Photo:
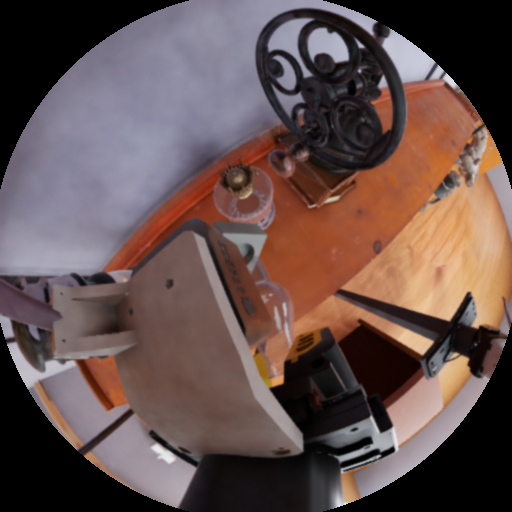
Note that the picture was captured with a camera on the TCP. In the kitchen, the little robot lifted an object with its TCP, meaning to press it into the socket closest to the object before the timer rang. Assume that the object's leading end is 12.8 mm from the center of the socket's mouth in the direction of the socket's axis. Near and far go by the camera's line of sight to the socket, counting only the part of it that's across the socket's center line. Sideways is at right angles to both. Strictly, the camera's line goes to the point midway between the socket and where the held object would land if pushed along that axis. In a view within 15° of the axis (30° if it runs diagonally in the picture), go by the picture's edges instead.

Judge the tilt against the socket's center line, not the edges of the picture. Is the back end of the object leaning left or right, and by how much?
Left, 14.7°

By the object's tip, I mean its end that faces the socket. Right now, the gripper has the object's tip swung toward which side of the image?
Right

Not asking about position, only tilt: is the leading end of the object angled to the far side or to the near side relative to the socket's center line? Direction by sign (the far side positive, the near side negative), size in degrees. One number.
-4.5

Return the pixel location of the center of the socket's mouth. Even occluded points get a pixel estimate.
(240, 257)

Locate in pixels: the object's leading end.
(248, 263)

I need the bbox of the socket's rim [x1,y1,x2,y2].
[225, 243, 254, 269]

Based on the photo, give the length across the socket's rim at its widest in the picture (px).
32

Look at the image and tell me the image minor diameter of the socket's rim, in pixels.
22

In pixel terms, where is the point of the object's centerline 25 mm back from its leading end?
(255, 285)

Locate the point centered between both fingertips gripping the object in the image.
(281, 349)

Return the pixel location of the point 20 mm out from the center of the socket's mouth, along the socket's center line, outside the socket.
(249, 269)

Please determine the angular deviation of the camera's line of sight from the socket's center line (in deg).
47.2

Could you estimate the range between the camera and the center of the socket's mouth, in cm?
18.6 cm

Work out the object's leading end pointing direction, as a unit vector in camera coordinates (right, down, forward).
[-0.30, -0.76, 0.58]

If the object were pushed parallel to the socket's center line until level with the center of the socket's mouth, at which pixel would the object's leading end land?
(242, 256)

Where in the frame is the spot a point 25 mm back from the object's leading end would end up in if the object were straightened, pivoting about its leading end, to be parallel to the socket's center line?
(261, 280)
